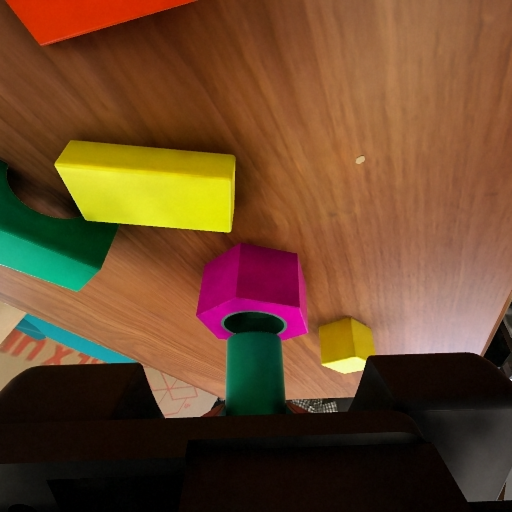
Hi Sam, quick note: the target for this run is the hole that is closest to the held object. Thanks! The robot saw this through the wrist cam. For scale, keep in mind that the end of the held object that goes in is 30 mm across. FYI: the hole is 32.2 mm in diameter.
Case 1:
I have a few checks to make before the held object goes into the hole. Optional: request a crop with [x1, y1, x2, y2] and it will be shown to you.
[160, 280, 340, 460]
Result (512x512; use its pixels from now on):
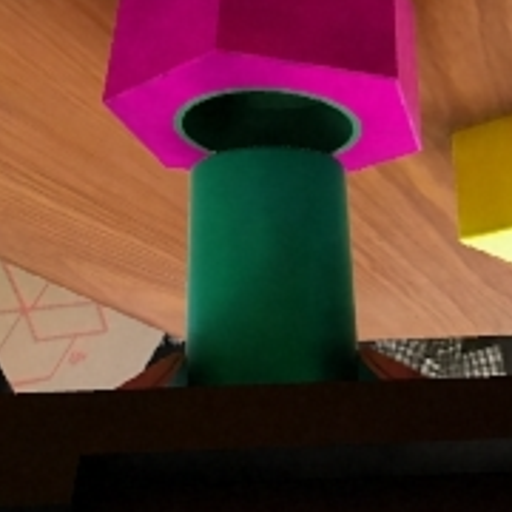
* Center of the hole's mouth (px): (267, 129)
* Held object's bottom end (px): (268, 168)
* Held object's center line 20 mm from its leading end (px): (269, 279)
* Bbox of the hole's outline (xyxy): [182, 91, 353, 161]
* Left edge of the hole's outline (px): (181, 124)
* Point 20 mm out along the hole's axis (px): (261, 238)
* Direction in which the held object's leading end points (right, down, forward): [-0.02, -0.85, 0.52]
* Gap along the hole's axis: 4.2 mm
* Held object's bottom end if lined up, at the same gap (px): (266, 150)
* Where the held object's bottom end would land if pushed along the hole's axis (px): (269, 147)

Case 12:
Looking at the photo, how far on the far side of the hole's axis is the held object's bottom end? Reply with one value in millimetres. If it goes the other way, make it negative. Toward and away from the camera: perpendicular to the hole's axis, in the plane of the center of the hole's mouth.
+9.1

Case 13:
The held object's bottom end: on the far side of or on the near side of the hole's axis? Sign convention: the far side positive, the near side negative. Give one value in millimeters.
+9.1

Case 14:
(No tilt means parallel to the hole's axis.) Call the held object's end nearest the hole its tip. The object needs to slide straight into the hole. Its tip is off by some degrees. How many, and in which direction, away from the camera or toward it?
4 degrees, toward the camera.

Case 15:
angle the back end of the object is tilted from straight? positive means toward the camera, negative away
-4°

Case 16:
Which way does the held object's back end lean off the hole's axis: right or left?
Right

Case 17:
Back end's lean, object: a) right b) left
a
